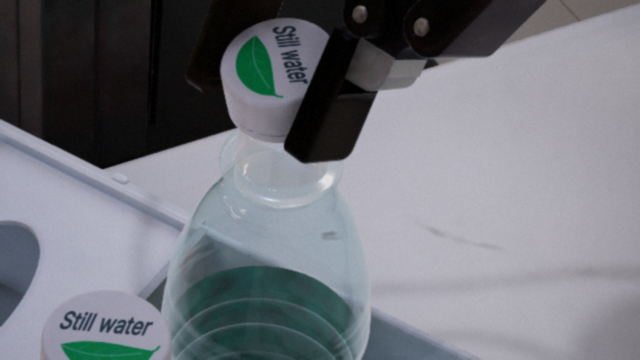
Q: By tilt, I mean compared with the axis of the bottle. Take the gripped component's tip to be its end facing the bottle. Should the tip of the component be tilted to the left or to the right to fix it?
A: The tip should be tilted to the left.
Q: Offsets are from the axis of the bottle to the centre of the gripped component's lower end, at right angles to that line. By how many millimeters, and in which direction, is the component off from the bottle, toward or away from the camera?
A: 1.8 mm away from the camera
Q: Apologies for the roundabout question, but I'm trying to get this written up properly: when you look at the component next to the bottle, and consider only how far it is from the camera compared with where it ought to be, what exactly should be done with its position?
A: Move it closer to the camera
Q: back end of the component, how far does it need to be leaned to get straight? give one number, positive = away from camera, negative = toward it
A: +9°
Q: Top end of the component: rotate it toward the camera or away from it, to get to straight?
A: Away
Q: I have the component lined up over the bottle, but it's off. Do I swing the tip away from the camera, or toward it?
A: Toward the camera.
